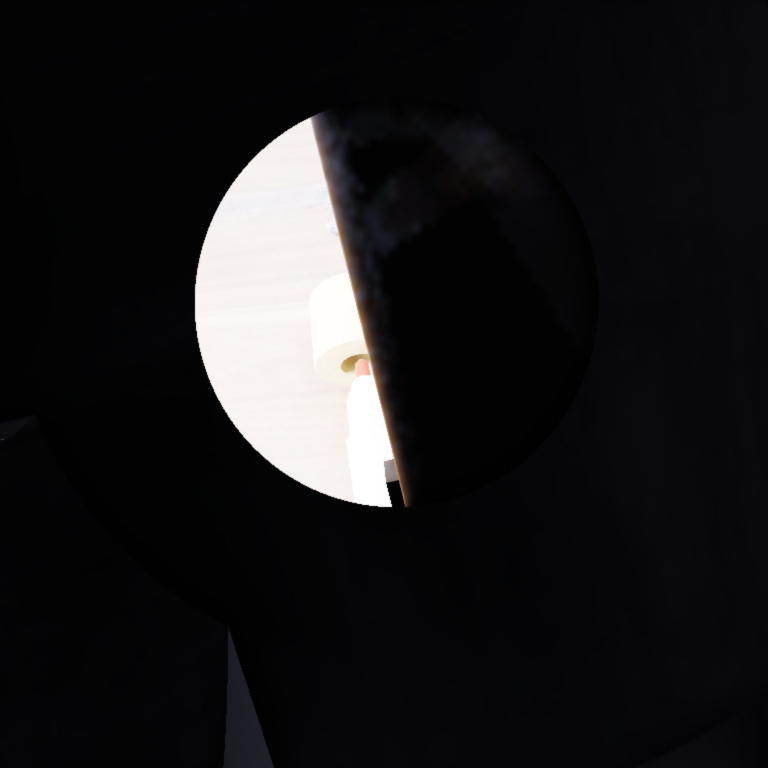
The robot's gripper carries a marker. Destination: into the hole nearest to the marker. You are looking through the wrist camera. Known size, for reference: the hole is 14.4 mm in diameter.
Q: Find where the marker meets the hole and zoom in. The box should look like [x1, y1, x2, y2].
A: [220, 280, 460, 520]
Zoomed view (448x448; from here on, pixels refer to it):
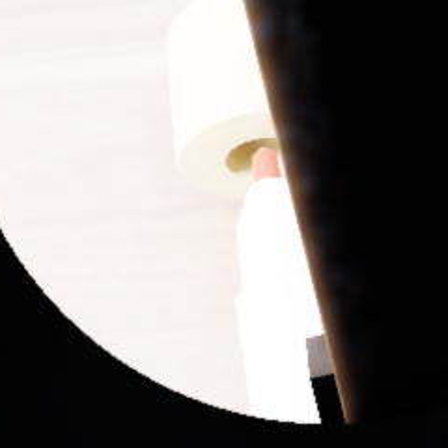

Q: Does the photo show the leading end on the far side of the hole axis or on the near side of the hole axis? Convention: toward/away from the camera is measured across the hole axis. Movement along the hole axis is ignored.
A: Near side

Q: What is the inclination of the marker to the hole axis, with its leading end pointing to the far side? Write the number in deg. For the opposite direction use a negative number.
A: 1

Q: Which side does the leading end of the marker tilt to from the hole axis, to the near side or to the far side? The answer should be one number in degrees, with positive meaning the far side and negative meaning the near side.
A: 1

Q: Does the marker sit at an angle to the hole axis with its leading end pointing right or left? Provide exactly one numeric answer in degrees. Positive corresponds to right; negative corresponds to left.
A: -2

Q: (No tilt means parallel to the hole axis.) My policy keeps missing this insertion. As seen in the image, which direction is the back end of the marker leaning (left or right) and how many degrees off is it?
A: Right, 2 degrees

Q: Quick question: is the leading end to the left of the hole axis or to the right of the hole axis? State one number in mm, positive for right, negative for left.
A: 0.0

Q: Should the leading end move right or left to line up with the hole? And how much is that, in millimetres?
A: 0.0 mm

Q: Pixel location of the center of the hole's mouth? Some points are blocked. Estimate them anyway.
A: (264, 158)

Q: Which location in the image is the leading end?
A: (262, 147)

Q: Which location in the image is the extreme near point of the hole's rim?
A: (261, 138)

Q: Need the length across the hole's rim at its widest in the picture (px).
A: 78 px

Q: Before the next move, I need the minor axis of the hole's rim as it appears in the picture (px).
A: 39 px

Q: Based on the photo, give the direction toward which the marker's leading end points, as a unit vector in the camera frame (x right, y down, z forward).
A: [-0.17, -0.86, 0.47]

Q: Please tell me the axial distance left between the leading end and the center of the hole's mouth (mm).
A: 3.3 mm

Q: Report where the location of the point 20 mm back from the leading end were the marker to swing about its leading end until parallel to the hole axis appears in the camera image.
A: (277, 253)

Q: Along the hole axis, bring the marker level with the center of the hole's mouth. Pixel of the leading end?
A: (260, 131)
